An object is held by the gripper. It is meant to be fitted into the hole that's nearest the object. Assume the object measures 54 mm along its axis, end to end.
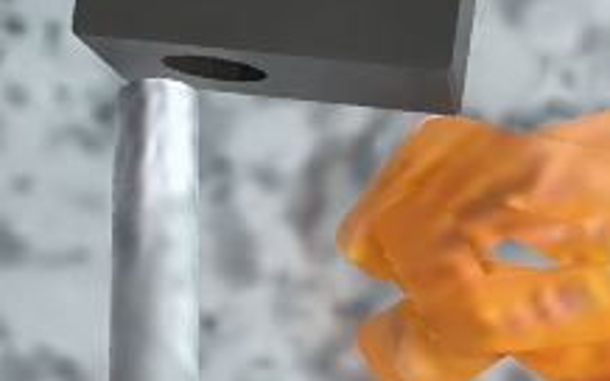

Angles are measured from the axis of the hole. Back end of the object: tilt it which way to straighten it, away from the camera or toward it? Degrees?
Away from the camera, 16.5°
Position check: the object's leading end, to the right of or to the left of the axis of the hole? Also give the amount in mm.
left, 5.0 mm
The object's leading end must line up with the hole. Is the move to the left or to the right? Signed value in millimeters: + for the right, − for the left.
5.0
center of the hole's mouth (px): [214, 68]
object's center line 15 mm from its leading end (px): [155, 244]
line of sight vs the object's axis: 63.1°
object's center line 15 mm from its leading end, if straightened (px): [134, 253]
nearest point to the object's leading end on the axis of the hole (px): [209, 104]
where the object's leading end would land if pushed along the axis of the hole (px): [162, 61]
